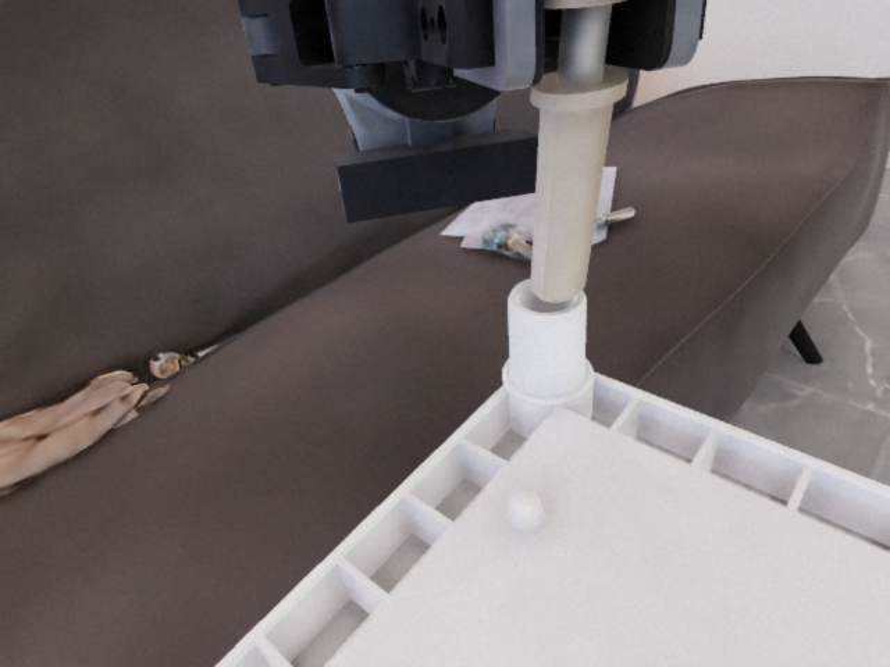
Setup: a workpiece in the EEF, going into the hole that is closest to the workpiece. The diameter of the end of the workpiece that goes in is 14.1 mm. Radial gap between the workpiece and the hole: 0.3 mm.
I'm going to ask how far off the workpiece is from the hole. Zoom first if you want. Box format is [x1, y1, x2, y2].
[410, 80, 700, 370]
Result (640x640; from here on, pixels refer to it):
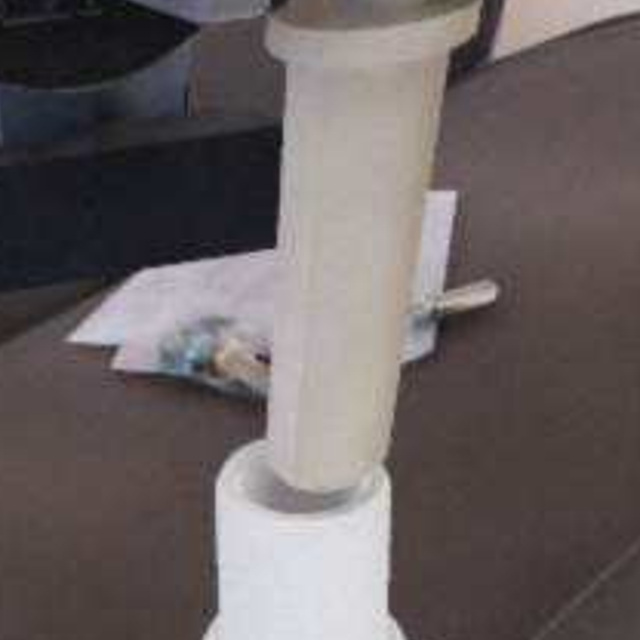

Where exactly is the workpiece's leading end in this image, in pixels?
(324, 466)

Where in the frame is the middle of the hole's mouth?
(301, 474)

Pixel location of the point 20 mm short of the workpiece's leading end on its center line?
(333, 311)

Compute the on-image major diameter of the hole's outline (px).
133

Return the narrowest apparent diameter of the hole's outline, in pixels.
72

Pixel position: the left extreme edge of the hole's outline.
(235, 475)

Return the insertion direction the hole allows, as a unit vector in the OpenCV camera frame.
[0.11, 0.80, 0.60]

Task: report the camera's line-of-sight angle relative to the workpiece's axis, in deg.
53

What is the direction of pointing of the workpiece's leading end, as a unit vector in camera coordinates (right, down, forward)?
[0.08, 0.75, 0.66]

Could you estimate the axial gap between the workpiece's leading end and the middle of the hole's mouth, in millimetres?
3.0

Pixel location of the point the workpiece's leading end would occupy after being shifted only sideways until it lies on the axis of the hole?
(301, 453)

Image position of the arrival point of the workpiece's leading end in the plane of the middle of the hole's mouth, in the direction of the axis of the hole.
(324, 488)

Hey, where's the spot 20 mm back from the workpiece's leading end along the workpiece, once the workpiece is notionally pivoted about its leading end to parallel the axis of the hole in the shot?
(325, 304)

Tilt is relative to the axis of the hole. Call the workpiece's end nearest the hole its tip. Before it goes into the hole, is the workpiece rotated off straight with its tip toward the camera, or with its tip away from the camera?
It's rotated with its tip away from the camera.

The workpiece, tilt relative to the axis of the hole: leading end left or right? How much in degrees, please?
2° left

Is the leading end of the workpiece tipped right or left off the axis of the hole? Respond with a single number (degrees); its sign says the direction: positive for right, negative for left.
-2

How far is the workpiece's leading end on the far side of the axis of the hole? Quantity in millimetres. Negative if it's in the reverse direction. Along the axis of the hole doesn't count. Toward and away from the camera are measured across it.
-2.9

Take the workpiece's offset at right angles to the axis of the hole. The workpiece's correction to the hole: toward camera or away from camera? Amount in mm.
Away from camera, 2.9 mm.

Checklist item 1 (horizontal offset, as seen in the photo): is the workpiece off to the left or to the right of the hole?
Right

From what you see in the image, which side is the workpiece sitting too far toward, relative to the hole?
The right
